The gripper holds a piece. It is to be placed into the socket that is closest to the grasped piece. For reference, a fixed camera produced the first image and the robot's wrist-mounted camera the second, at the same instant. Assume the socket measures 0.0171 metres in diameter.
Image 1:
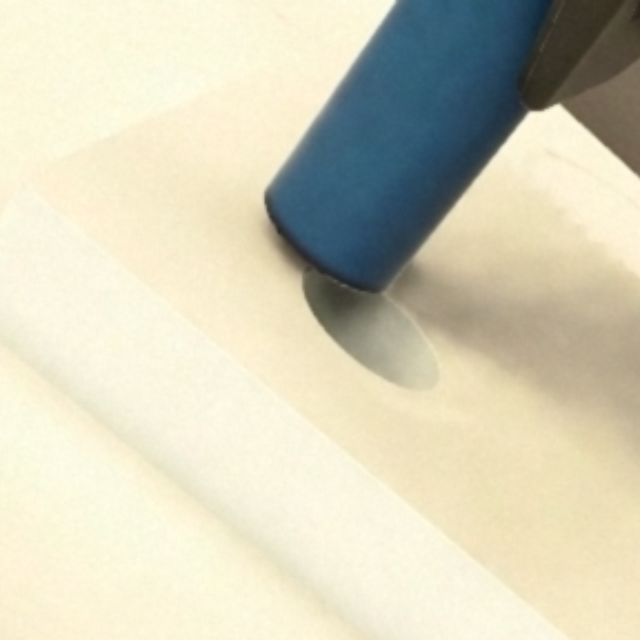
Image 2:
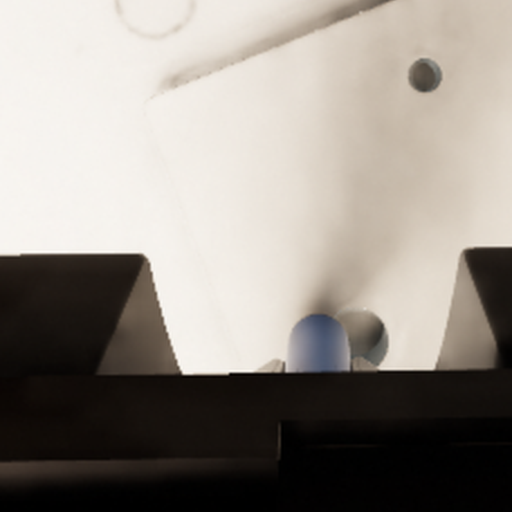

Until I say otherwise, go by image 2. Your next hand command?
Shift the piece 10.0 mm right and 0.5 mm away from the camera. Then guide it straight in.
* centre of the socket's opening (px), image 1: (374, 327)
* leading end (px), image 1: (326, 240)
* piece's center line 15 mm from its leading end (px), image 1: (413, 124)
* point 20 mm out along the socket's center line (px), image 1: (496, 175)
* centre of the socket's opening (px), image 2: (356, 341)
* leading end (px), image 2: (318, 343)
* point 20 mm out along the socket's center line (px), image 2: (359, 370)
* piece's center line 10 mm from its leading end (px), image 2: (317, 358)
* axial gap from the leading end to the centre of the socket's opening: 2.2 mm
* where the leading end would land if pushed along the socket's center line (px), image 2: (318, 341)
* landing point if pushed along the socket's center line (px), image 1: (314, 256)

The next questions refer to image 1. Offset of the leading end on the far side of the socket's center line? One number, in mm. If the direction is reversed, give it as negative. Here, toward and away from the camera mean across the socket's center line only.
+4.2

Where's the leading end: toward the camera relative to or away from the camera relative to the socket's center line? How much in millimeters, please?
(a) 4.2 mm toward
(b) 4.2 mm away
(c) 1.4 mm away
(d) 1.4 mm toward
b
